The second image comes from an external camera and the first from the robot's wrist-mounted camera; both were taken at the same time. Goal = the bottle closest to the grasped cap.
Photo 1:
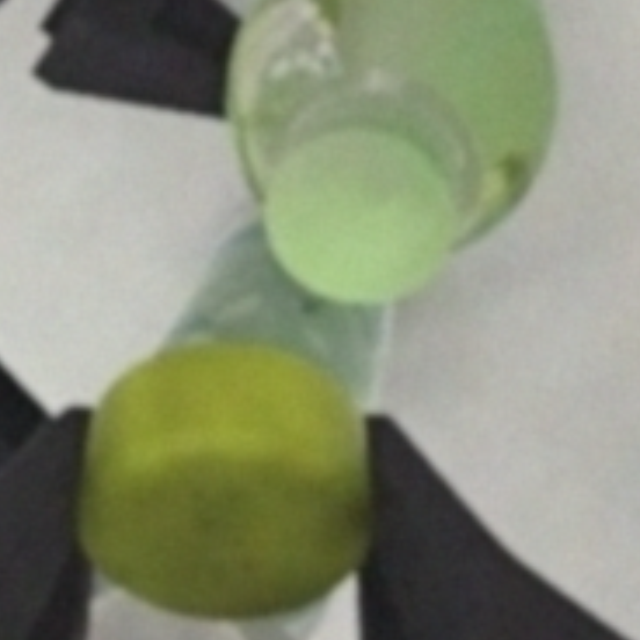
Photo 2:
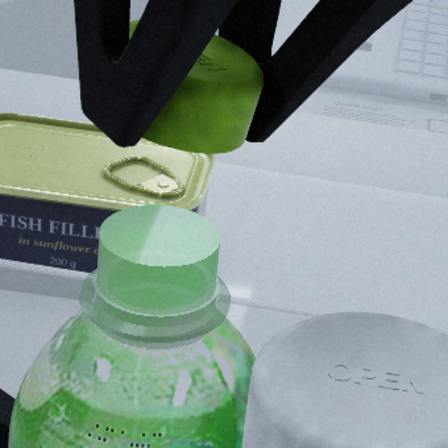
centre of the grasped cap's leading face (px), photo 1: [227, 449]
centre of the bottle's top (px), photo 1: [359, 220]
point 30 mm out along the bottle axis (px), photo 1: [326, 337]
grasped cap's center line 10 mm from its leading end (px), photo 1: [224, 516]
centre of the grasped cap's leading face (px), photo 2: [170, 114]
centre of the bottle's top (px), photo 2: [160, 234]
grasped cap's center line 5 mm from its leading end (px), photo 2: [178, 91]
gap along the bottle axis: 35.8 mm
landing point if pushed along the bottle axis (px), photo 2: [158, 272]
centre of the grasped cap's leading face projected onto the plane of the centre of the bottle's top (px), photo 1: [287, 294]
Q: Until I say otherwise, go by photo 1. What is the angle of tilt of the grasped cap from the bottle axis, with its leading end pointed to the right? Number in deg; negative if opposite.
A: -12
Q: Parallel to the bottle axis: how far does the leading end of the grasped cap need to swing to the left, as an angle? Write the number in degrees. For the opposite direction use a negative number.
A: -12
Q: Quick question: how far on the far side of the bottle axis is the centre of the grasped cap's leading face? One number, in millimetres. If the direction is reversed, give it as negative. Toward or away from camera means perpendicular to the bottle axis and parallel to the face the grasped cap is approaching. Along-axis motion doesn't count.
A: 14.3
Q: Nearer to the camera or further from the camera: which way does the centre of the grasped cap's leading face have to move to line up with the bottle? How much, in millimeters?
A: 14.3 mm nearer
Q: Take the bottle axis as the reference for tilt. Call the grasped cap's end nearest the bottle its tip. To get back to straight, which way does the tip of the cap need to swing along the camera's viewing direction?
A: Away from the camera
